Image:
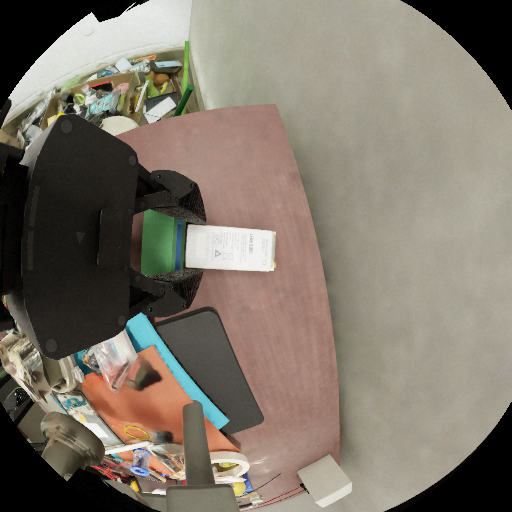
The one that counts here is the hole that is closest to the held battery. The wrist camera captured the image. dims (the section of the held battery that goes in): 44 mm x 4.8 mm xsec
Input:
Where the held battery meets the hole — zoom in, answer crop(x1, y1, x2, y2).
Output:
crop(130, 190, 290, 350)
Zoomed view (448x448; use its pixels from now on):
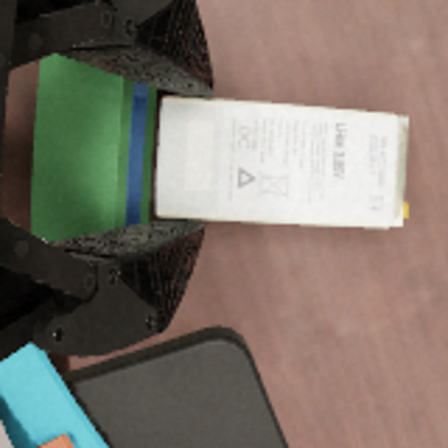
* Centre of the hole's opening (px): (135, 162)
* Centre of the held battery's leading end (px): (157, 155)
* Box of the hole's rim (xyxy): [126, 91, 147, 234]
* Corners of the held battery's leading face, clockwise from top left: (161, 95), (162, 97), (154, 215), (153, 216)
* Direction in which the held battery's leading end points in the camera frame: [-0.97, -0.06, -0.25]
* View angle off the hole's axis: 63°
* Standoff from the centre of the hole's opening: 5.0 mm
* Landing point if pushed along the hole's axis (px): (145, 155)
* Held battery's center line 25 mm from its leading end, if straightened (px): (221, 160)
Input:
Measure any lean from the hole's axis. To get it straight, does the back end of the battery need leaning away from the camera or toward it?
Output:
Toward the camera
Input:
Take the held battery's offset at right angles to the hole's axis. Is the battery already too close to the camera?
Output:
No
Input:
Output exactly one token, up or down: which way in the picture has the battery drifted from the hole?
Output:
up
